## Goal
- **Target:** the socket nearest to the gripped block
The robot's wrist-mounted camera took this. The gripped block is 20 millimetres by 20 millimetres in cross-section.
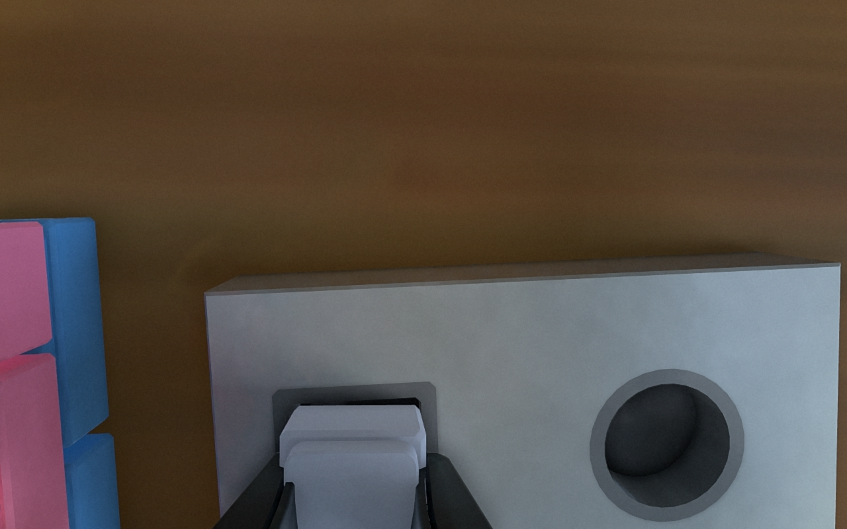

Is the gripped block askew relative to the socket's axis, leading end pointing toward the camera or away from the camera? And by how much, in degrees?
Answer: away, 5°
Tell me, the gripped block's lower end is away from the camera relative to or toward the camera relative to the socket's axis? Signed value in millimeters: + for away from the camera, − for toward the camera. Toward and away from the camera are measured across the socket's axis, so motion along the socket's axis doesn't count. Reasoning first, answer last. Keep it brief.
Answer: Leading end at (356, 467), socket at (358, 464)
Gap along the axis ≈ 1.8 mm
Pushed straight in, it lands at (357, 462)
Its miss has a component of 1.6 px toward the camera
Scale that way ≈ 5.93 px/mm
Offset = 1.6 / 5.93 = 0.3 mm
Answer: -0.3
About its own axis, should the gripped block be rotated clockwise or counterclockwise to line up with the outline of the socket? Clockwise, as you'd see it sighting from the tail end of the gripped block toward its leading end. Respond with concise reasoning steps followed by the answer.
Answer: Across its leading end, its midline runs from (293, 467) to (419, 466)
Matched to the socket, that would run from (293, 471) to (418, 463)
So it's rolled about 3° clockwise
Answer: counterclockwise
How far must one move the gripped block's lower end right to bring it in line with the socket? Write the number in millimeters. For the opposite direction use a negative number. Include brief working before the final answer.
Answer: Leading end at (356, 467), socket at (358, 464)
Gap along the axis ≈ 1.8 mm
Pushed straight in, it lands at (357, 462)
Its miss has a component of 1.0 px left
Scale that way ≈ 6.14 px/mm
Offset = 1.0 / 6.14 = 0.2 mm
Answer: +0.2
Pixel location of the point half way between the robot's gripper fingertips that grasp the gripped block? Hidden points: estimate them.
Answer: (355, 490)
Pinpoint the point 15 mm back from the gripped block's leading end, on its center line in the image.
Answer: (353, 501)
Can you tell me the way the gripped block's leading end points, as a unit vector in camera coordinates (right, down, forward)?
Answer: [-0.07, -0.01, 1.00]
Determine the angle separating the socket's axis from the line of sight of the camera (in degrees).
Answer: 22°
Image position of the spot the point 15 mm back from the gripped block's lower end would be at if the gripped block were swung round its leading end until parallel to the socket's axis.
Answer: (351, 510)
